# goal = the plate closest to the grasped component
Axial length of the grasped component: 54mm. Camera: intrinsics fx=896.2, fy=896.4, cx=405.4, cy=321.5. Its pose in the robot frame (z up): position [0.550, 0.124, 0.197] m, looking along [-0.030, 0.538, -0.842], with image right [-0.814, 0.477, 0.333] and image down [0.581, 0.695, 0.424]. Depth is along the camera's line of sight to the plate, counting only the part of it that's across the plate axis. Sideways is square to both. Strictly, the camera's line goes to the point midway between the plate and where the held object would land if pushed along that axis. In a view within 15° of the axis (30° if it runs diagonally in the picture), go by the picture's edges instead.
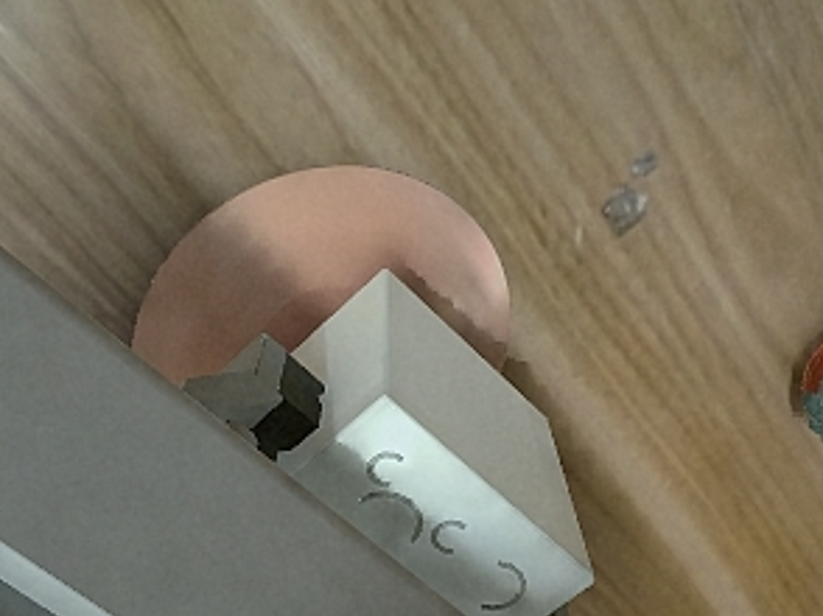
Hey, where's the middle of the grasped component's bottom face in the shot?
(384, 417)

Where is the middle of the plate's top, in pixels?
(344, 373)

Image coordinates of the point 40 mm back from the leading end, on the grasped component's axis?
(383, 532)

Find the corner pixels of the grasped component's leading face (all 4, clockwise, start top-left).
(219, 417), (385, 265), (548, 418), (384, 547)

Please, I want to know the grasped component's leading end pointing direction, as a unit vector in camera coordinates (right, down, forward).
[-0.02, -0.43, 0.90]

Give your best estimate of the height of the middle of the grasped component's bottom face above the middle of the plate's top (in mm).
23 mm

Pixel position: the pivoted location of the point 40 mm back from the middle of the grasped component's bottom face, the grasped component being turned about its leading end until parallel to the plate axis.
(451, 527)

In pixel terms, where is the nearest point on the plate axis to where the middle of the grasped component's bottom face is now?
(372, 421)

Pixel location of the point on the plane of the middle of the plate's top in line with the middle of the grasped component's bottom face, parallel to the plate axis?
(355, 369)

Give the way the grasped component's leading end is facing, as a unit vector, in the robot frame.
[-0.26, 0.18, -0.95]

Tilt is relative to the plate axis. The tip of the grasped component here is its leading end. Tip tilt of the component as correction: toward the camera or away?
As correction, the tip should be tilted 9° toward the camera.

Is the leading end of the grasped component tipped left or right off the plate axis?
right

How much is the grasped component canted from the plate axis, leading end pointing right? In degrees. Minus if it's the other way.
16

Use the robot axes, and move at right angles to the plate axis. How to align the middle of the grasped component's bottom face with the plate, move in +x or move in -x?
+x
